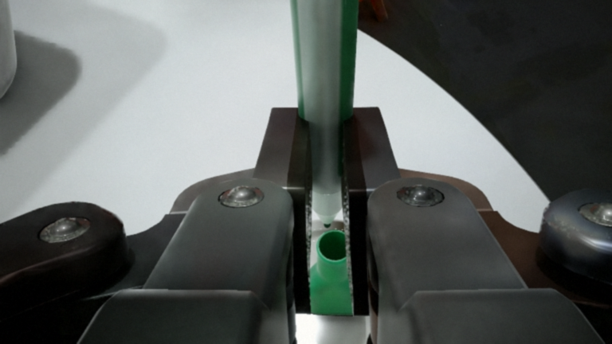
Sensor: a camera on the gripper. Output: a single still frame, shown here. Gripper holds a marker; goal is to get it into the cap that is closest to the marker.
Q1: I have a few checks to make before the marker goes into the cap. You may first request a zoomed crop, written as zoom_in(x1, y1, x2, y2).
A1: zoom_in(260, 160, 410, 310)
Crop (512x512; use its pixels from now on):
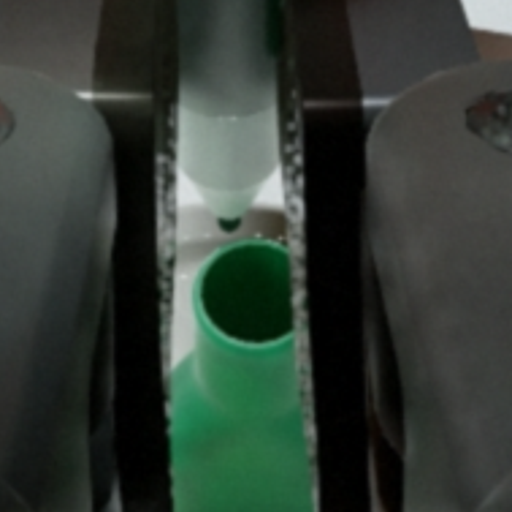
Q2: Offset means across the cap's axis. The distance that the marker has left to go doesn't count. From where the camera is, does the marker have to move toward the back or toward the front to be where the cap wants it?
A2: back
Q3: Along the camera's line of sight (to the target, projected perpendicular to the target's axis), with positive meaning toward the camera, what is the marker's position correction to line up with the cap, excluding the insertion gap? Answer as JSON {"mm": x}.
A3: {"mm": -2.2}
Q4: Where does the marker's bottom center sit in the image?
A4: (229, 234)
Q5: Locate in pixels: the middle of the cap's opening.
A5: (255, 292)
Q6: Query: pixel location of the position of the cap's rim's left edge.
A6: (200, 291)
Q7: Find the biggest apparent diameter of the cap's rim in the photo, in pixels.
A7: 110 px
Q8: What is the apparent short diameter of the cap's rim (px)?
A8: 99 px
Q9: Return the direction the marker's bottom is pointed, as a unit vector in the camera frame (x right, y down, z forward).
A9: [0.04, 0.57, 0.82]
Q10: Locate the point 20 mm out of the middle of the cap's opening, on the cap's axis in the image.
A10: (258, 171)
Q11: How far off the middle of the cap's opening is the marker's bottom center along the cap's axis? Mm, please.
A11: 14.1 mm
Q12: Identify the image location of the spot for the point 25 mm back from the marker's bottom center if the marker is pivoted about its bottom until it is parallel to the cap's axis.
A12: (228, 49)
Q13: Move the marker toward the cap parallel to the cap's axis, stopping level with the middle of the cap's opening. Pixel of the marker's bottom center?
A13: (229, 315)
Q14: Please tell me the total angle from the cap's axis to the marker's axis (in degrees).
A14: 0.7 degrees
